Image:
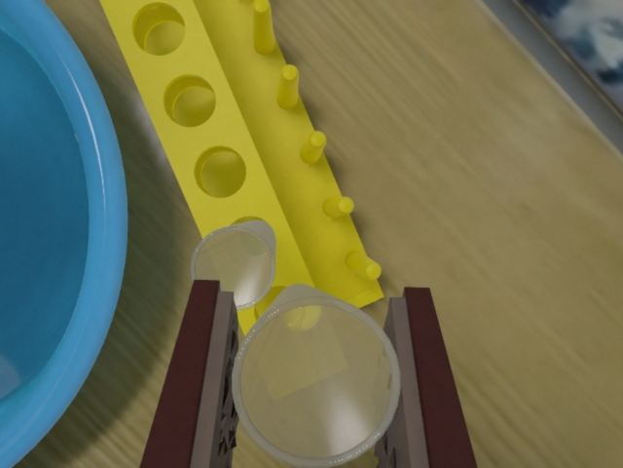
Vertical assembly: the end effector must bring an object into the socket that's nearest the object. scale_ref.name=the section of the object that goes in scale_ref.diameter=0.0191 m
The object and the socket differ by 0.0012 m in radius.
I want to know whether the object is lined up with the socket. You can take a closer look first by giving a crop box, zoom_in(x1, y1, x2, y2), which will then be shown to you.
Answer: zoom_in(230, 220, 390, 380)
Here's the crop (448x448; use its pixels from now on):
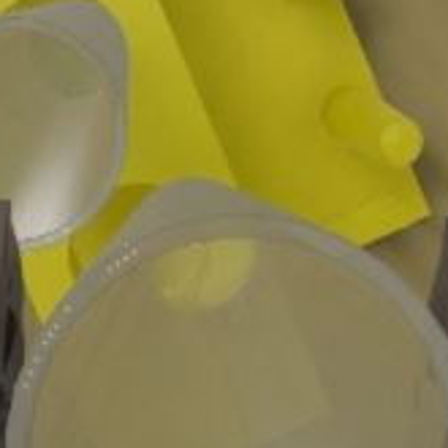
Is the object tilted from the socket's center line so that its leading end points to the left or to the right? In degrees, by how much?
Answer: right, 1 degree
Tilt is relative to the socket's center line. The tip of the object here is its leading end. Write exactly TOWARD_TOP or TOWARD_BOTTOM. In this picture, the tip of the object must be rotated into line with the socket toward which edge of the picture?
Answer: TOWARD_TOP
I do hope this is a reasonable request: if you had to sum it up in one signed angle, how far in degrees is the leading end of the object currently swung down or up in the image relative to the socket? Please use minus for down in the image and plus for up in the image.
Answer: -5°
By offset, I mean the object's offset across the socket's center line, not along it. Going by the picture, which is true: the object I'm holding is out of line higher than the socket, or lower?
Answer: higher
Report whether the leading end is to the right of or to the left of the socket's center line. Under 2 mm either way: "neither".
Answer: right
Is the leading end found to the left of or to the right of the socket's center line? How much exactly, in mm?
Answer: right, 8.1 mm
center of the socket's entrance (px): (140, 255)
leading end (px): (194, 242)
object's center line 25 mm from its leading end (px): (196, 250)
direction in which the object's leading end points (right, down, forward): [-0.03, 0.07, 1.00]
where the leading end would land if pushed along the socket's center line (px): (193, 240)
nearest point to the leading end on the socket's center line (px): (140, 258)
